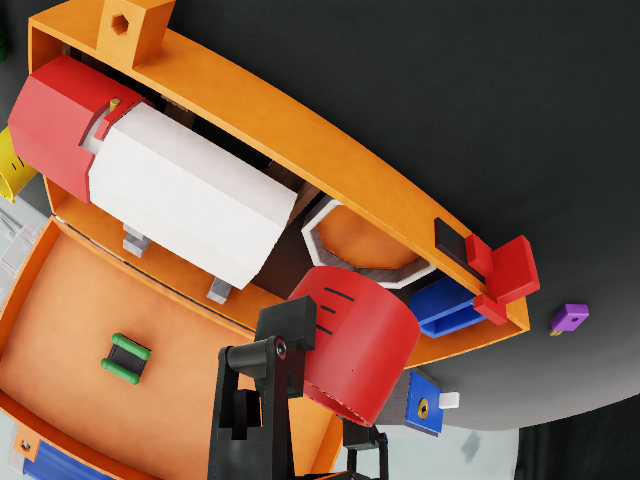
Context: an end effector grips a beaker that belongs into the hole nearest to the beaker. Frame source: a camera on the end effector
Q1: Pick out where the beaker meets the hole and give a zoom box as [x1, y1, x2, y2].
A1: [210, 110, 540, 440]
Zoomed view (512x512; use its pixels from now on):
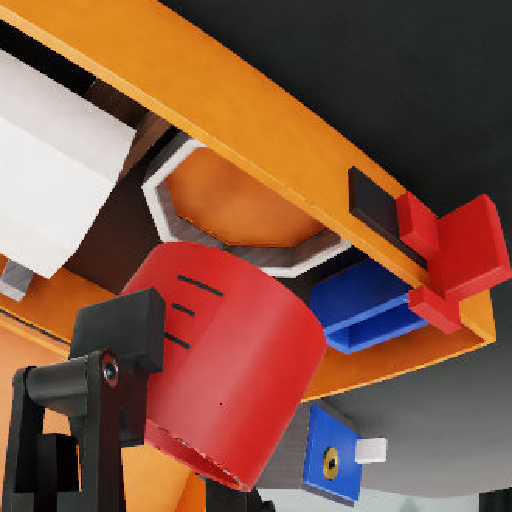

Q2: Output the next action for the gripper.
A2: Swing the beaker's tail end 20° right and 4° to the near side, pivoting on its leading end. Then guide it straight in.

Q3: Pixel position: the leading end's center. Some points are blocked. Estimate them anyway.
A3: x=234, y=308

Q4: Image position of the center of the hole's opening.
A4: x=250, y=218

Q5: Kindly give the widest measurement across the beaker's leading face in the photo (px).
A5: 200 px

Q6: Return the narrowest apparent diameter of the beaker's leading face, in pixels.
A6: 81 px

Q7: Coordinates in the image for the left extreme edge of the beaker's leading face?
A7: x=150, y=264

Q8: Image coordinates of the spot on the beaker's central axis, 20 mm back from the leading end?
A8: x=197, y=367

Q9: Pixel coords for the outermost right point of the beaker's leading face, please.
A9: x=324, y=353

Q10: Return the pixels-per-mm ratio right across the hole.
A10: 3.1

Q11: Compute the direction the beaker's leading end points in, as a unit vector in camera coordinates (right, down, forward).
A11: [0.53, -0.69, 0.49]

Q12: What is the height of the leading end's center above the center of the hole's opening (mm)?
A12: 32.7 mm

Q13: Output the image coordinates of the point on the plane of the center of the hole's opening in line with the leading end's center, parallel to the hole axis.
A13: x=248, y=218
